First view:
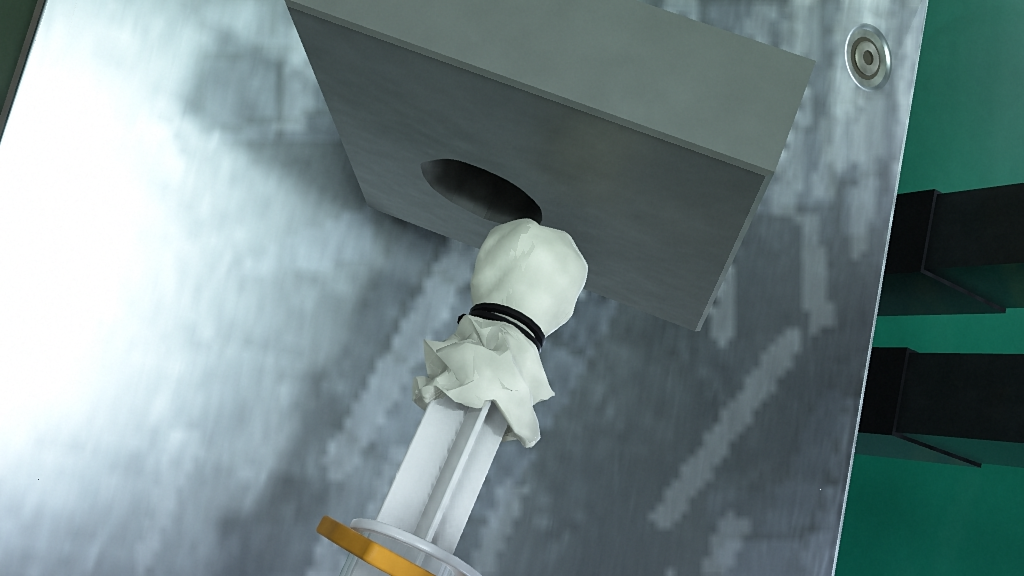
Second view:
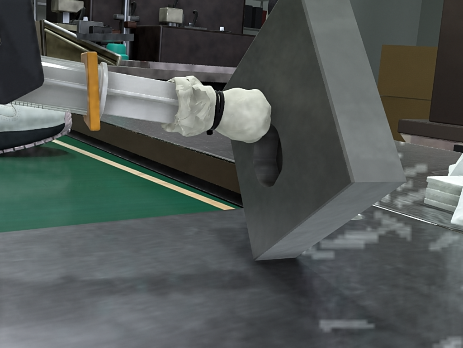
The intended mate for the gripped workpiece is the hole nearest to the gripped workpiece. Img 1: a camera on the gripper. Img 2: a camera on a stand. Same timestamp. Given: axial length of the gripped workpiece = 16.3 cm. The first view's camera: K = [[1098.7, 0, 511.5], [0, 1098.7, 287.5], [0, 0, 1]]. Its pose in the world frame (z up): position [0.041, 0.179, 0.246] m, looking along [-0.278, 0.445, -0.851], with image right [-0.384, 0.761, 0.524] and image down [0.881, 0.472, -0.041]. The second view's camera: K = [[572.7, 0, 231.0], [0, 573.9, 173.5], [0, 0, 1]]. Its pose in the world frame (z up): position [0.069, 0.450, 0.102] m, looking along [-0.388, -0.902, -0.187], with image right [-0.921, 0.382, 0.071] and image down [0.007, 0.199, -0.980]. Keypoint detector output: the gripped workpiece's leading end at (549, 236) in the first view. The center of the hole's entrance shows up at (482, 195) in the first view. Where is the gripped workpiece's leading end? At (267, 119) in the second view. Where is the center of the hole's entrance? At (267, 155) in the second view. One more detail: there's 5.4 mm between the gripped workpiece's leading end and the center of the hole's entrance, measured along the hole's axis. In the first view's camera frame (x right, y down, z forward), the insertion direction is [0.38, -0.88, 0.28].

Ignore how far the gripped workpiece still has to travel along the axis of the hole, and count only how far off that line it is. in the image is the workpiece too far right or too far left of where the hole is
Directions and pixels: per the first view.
too far right
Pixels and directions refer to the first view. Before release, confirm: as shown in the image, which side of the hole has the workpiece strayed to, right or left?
Right
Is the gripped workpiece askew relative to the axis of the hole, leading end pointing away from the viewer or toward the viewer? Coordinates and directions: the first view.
Away
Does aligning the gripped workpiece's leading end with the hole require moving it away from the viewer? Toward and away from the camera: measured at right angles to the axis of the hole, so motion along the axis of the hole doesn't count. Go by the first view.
Yes
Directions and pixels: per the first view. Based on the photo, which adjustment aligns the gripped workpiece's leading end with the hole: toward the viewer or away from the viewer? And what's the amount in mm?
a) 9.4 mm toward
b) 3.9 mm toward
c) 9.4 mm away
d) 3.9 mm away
c
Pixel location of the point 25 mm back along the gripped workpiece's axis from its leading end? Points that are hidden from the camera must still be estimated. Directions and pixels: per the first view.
(495, 358)
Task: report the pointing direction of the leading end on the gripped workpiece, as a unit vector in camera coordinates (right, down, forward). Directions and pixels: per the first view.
[0.37, -0.84, 0.40]
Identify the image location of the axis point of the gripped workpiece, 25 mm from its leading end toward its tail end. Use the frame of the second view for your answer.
(201, 108)
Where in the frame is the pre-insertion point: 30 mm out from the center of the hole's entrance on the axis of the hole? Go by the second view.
(192, 155)
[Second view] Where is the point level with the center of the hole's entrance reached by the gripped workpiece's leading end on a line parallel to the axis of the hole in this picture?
(280, 119)
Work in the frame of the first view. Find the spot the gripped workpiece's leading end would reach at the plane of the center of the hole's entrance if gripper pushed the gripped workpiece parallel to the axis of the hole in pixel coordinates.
(560, 210)
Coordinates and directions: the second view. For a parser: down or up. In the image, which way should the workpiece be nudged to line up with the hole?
down
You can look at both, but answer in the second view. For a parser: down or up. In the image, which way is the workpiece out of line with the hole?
up
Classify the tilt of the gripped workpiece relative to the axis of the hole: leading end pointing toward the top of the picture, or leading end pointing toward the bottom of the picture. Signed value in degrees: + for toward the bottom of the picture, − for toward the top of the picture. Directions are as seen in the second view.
7
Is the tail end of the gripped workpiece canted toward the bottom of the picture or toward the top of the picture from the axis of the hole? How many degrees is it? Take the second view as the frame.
7 degrees up
